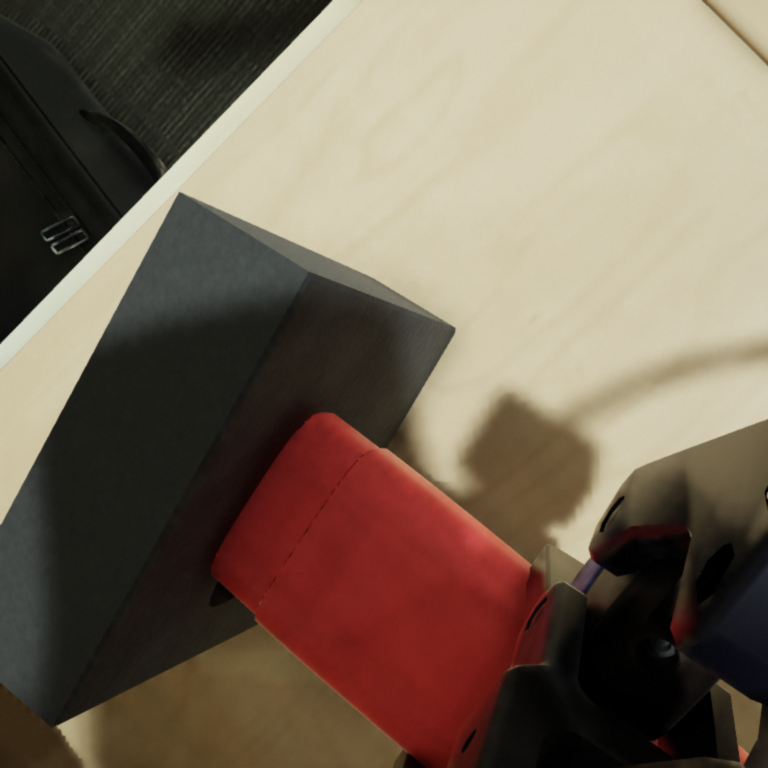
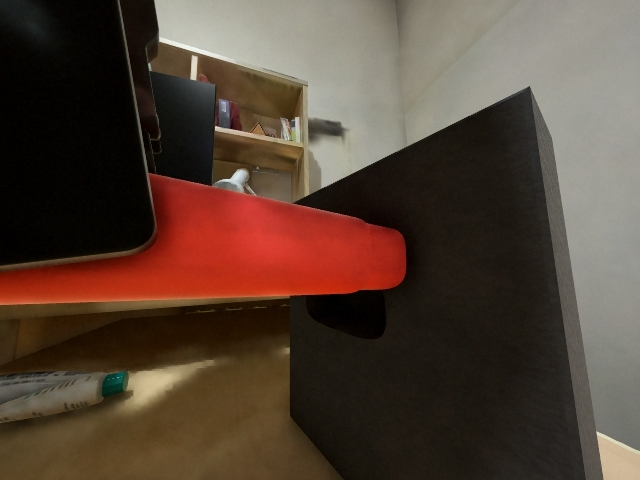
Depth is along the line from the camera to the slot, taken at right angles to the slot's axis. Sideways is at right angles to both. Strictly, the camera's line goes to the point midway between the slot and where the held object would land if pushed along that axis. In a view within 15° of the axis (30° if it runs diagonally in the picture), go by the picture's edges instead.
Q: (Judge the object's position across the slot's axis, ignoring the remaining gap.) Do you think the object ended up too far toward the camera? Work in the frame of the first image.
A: Yes
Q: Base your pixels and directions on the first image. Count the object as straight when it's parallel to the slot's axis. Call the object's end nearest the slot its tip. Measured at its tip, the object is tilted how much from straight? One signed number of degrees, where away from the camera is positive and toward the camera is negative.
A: +2.3°
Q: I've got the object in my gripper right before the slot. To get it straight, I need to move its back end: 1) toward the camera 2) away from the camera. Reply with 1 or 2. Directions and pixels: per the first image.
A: 2
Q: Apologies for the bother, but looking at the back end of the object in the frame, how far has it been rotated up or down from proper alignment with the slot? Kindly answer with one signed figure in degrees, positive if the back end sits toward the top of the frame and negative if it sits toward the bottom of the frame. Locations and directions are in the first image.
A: -4.3°
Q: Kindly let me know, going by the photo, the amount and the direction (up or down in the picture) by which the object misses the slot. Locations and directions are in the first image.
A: Up, 5.9 mm
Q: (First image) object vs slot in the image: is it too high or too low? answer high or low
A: high
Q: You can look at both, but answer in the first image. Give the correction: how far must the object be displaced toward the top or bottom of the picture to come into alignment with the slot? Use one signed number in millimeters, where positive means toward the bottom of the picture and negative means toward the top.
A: +5.9 mm
